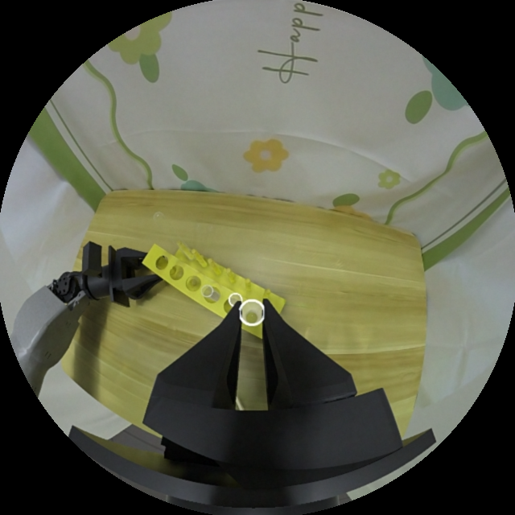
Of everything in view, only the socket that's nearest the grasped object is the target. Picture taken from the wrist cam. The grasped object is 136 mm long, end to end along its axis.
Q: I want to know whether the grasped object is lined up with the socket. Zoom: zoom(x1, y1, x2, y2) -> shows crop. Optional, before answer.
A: zoom(210, 270, 310, 370)
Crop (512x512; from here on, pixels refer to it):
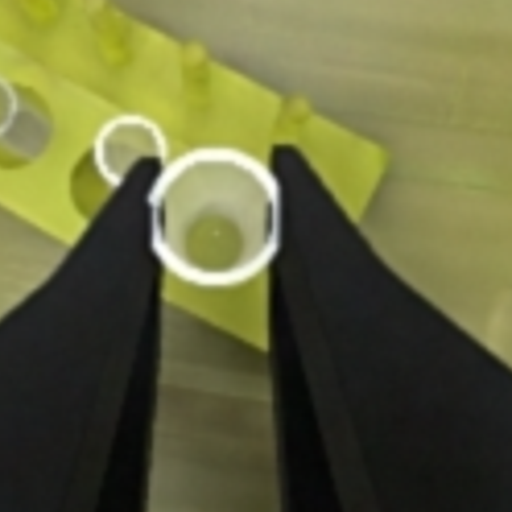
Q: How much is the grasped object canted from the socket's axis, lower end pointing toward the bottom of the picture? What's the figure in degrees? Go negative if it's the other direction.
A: 0
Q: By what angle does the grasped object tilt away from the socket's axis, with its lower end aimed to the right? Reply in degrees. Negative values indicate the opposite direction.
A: -1
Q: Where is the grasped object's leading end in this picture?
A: [214, 244]
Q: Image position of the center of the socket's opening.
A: [223, 245]
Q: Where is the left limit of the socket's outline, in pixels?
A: [178, 244]
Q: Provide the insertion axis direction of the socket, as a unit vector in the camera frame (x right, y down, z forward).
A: [-0.02, 0.34, 0.94]
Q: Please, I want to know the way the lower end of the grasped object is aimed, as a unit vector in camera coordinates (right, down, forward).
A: [-0.03, 0.35, 0.94]
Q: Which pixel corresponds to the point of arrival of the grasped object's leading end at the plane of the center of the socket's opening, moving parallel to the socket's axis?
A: [214, 244]
